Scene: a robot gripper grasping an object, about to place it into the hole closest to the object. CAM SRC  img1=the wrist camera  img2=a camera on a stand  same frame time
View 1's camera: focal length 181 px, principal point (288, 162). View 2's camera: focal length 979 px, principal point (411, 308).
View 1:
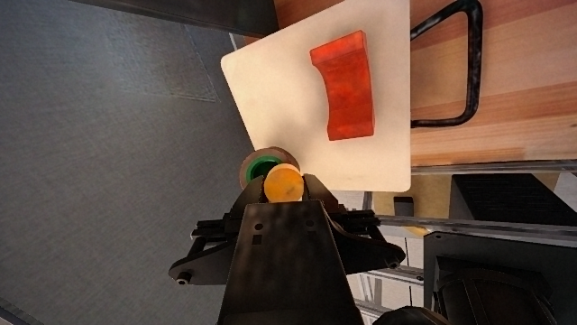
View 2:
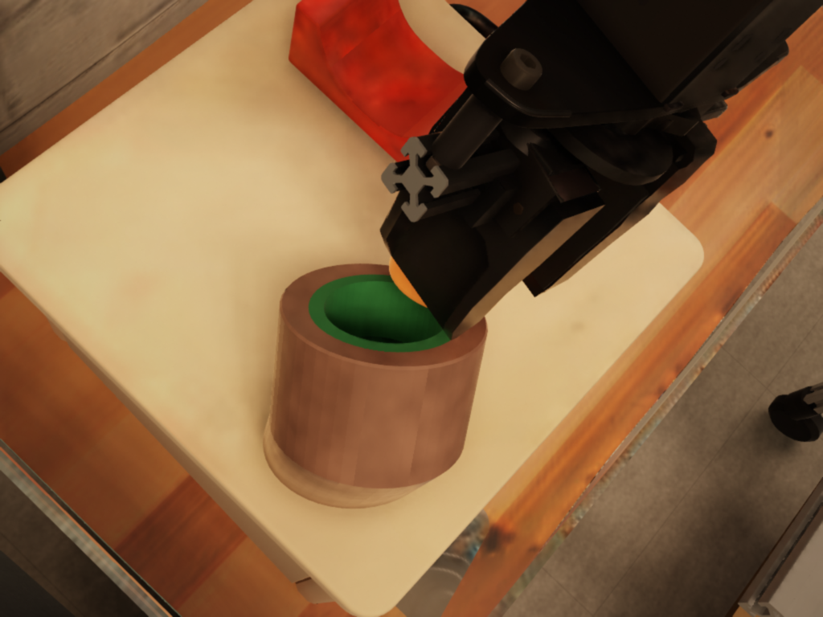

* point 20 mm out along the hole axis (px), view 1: (263, 175)
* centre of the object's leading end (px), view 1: (284, 179)

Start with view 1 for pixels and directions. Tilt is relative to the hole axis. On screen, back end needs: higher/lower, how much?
Higher, 11°

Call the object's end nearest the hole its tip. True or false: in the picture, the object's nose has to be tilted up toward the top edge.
False
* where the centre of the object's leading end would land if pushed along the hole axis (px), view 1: (284, 179)
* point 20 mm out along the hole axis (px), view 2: (397, 228)
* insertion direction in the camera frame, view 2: [-0.14, 0.87, 0.47]
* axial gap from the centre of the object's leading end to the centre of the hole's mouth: 5 mm
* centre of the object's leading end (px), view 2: (442, 280)
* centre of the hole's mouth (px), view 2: (384, 310)

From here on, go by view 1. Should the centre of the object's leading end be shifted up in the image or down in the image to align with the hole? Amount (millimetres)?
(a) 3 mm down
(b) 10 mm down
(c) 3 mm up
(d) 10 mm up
c

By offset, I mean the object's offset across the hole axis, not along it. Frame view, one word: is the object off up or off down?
down
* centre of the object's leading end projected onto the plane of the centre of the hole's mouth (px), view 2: (439, 300)
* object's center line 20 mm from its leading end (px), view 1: (284, 185)

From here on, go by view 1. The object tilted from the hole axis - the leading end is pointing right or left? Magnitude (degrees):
left, 1°

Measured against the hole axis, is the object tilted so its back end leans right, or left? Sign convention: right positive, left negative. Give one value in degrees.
1
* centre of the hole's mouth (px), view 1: (267, 175)

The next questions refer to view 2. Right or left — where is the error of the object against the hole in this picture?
Right

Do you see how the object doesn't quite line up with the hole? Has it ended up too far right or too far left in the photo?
It's ended up too far right.
